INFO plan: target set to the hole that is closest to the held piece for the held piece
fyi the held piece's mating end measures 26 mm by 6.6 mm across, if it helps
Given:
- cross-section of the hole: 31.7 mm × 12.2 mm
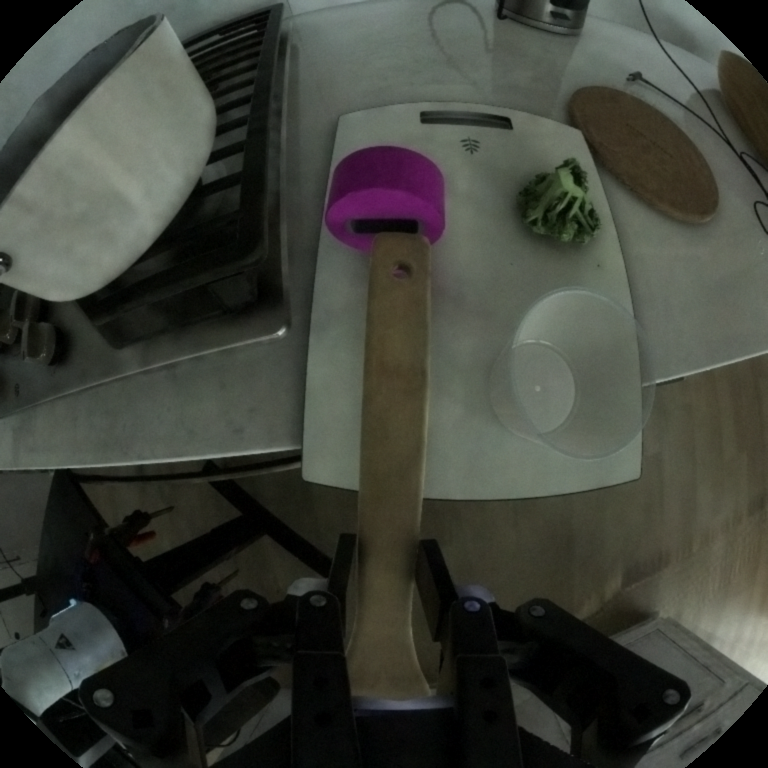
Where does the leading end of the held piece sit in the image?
(401, 234)
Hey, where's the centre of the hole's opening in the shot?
(384, 226)
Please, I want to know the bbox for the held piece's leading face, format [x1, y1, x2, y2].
[377, 229, 426, 239]
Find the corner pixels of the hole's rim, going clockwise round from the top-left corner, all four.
(348, 219), (418, 219), (418, 234), (353, 233)
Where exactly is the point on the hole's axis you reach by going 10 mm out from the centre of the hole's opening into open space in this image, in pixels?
(383, 244)
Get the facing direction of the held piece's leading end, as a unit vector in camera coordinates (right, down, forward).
[0.05, -0.99, 0.13]
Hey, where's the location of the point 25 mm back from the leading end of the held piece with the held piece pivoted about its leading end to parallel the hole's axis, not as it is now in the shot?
(398, 284)
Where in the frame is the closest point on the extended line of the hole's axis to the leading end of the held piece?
(383, 238)
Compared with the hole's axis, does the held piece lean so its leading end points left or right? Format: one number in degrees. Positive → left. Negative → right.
1.0
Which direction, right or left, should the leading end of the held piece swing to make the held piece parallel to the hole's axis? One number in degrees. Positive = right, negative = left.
1.0
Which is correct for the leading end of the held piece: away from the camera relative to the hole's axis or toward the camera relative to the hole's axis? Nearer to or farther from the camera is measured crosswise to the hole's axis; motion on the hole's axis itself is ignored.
toward
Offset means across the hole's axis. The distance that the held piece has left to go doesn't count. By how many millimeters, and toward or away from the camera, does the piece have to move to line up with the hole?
4.1 mm away from the camera.
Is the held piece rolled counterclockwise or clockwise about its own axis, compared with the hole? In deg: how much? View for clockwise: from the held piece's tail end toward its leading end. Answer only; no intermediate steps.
7.1° clockwise
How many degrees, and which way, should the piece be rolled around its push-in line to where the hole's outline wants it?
7.1° counterclockwise.
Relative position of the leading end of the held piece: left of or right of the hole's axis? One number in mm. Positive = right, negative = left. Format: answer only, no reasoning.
8.1
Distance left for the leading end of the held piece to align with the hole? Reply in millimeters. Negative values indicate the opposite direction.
8.1
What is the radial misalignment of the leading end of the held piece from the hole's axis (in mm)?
9.0
